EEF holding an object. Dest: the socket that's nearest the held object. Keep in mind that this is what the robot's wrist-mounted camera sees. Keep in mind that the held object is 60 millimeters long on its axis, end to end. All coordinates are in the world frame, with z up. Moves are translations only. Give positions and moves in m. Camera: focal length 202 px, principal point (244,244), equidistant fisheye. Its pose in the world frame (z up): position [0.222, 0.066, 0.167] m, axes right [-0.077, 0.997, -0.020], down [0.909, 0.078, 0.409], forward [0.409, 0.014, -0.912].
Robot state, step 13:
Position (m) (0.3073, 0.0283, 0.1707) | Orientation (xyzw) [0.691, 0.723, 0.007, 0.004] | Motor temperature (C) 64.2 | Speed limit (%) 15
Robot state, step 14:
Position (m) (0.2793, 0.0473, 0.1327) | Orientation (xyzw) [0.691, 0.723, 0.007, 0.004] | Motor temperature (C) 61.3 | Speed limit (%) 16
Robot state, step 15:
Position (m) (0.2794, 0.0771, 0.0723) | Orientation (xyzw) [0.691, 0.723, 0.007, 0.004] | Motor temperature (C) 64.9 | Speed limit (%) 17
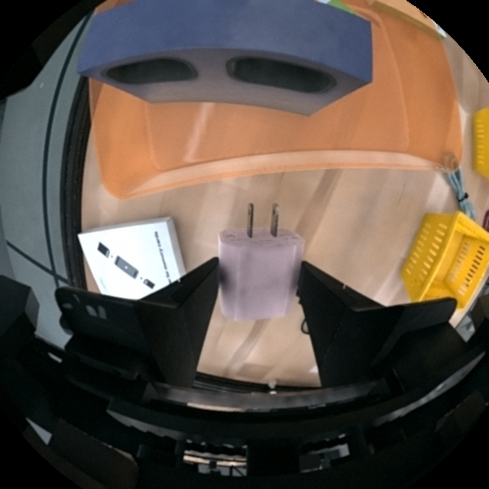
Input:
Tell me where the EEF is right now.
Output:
(0.2794, 0.0771, 0.0723)

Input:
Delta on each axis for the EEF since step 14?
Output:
(0.0001, 0.0298, -0.0604)

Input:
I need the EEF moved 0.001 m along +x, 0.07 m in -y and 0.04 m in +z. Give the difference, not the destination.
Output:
(0.0010, -0.0700, 0.0400)

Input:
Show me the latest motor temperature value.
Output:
64.9 C
